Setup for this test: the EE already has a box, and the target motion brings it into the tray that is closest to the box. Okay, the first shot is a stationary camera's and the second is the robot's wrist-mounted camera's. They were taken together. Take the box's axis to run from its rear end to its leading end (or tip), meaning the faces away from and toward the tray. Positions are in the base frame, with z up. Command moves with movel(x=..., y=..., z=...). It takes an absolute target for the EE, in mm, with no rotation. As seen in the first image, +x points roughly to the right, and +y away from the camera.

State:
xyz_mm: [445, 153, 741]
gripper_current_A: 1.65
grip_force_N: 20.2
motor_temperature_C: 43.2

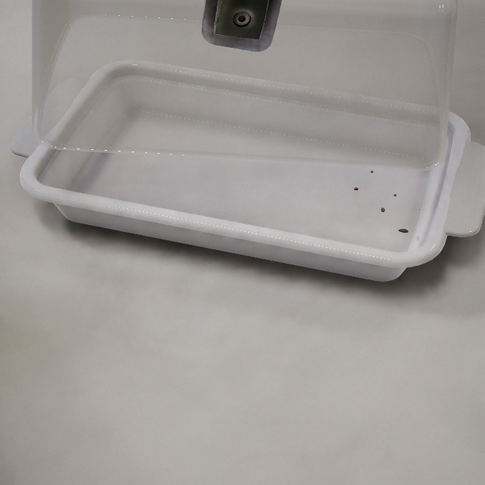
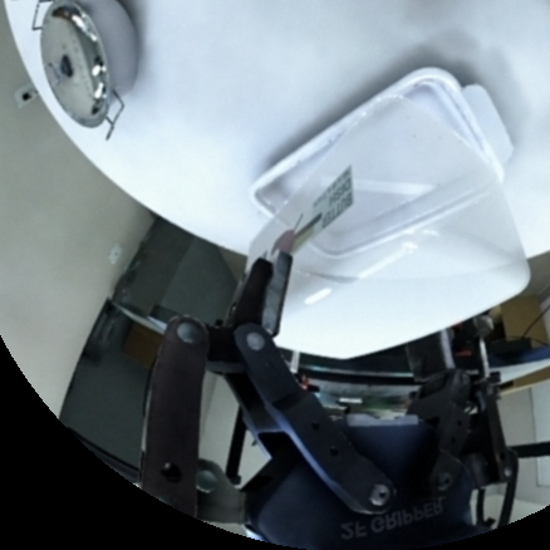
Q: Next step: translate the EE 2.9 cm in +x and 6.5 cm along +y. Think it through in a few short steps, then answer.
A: Now at [445, 153, 741]
Move by [29, 65, 0]
x: 445 + 29 = 474
y: 153 + 65 = 218
z: 741 + 0 = 741
Final answer: movel(x=474, y=218, z=741)
